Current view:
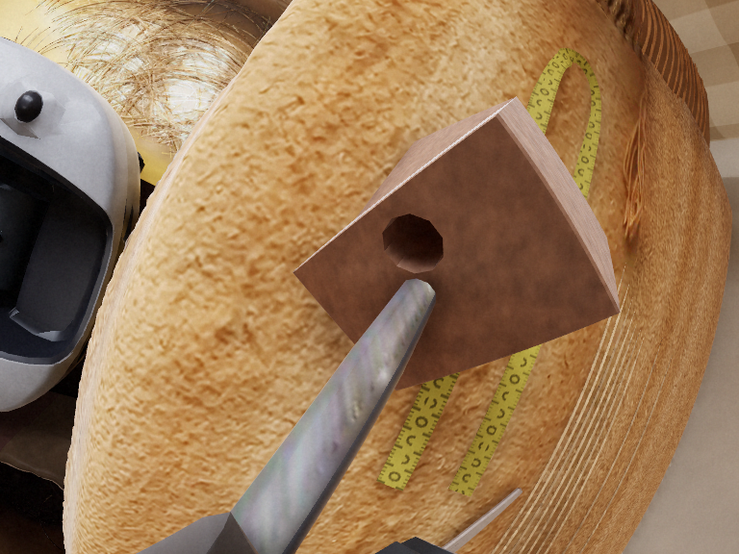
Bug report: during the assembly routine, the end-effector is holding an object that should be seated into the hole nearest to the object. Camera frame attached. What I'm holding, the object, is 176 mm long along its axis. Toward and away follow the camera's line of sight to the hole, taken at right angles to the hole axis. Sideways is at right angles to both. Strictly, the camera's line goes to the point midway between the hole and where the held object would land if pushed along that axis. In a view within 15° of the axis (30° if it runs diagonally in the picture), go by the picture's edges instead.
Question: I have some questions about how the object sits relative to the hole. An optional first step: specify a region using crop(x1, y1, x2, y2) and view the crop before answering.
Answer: crop(320, 160, 560, 400)
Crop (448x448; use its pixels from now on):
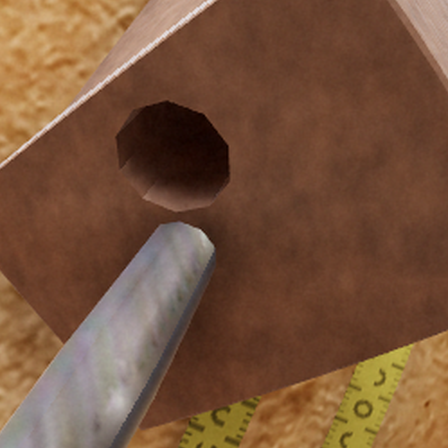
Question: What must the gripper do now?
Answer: Move the object 8.5 mm left and 8.8 mm towards the camera. Then push it straight in.
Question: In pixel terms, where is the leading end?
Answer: (182, 252)
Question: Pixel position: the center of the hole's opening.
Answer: (171, 158)
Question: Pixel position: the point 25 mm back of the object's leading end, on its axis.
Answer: (105, 375)
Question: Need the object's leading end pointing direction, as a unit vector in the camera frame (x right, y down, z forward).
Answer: [0.43, -0.52, 0.74]
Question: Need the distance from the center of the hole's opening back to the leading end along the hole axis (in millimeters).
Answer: 4.2 mm
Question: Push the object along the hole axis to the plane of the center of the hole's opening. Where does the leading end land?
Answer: (192, 235)
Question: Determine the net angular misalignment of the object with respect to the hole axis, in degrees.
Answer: 0.6°
